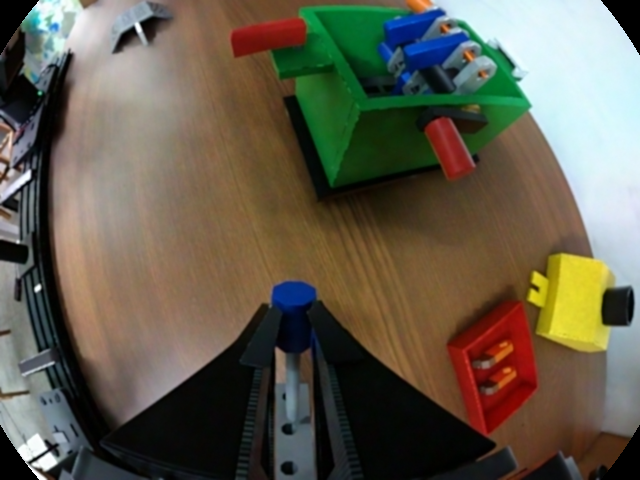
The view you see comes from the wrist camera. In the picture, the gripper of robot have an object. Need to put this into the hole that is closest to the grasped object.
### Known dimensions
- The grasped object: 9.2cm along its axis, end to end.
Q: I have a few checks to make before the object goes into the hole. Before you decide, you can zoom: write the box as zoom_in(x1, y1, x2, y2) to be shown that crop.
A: zoom_in(240, 370, 340, 470)
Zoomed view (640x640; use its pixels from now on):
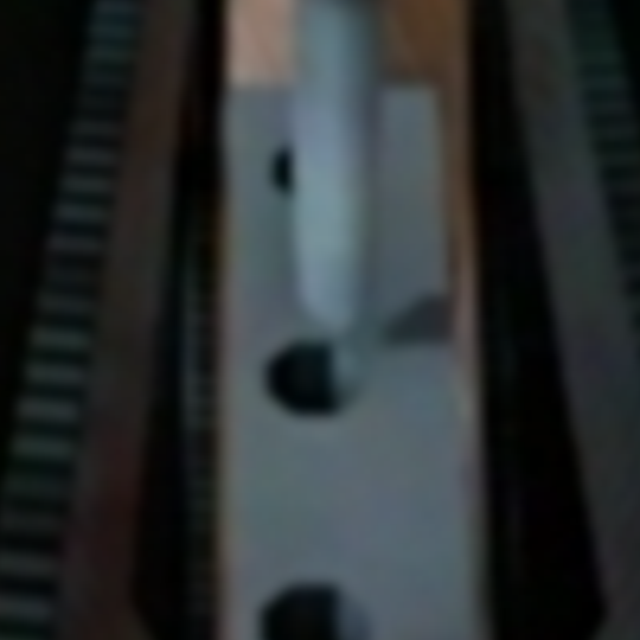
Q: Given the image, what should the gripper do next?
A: Tilt the object's rear end 6° to the far side, pivoting on its leading end. Shift the object 2.3 mm left and 3.5 mm to the near side. Then slide it straight in.
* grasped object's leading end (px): (337, 324)
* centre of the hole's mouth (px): (313, 379)
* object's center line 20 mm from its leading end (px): (337, 214)
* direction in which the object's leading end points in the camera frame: [-0.07, 0.94, 0.35]
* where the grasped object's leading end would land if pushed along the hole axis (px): (337, 350)
